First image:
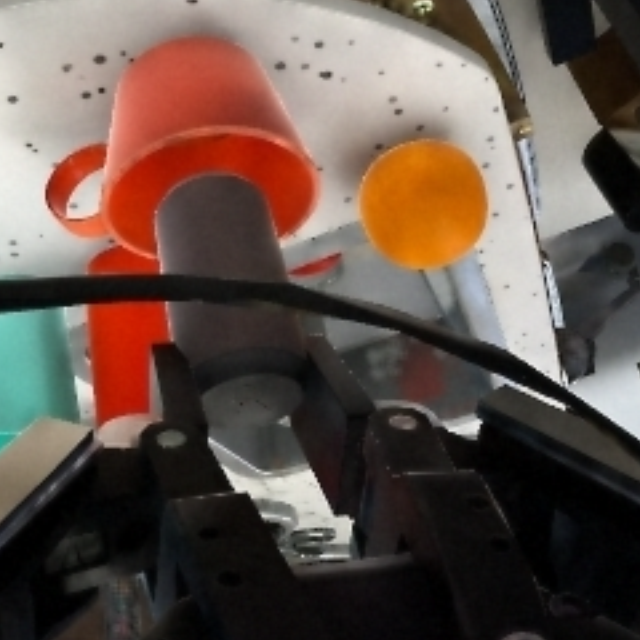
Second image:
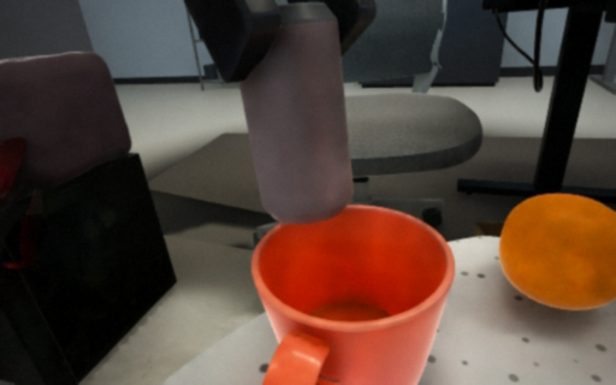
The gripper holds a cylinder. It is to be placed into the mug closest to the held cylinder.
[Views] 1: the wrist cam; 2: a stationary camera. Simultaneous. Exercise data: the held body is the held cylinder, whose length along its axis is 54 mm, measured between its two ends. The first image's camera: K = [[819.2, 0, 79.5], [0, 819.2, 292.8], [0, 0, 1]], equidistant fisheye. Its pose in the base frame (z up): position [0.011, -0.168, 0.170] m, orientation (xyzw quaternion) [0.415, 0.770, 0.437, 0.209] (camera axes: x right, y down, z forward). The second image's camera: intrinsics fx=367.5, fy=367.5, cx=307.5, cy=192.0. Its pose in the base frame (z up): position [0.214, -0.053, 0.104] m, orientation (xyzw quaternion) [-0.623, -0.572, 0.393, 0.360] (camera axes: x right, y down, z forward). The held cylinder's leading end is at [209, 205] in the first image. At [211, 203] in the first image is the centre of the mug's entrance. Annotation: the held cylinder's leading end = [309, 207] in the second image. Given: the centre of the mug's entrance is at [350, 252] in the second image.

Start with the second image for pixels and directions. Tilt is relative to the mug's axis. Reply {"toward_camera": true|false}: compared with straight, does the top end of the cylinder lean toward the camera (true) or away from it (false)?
{"toward_camera": false}

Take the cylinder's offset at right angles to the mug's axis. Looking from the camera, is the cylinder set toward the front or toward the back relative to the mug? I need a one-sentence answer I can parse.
It is set toward the back.

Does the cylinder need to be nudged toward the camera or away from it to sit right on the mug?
Toward it

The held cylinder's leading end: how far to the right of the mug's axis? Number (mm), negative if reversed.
-11.3

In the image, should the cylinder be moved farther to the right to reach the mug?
Yes

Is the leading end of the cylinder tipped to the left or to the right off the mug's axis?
right

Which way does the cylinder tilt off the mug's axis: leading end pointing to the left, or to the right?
right
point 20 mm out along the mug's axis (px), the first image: [222, 267]
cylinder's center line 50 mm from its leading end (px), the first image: [245, 385]
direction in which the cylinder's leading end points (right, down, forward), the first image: [-0.05, -0.79, 0.61]
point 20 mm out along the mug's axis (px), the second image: [348, 191]
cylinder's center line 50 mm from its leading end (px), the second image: [283, 28]
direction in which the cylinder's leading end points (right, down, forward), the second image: [0.13, 0.93, 0.35]
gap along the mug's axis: 11.2 mm
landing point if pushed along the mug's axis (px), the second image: [312, 239]
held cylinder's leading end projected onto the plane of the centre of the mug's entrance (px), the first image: [203, 169]

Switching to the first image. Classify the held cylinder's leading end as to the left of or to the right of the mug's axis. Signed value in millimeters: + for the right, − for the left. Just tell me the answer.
-0.6

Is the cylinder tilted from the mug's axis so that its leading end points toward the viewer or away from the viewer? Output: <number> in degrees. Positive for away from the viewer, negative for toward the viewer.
5

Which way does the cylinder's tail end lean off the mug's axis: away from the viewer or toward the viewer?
toward
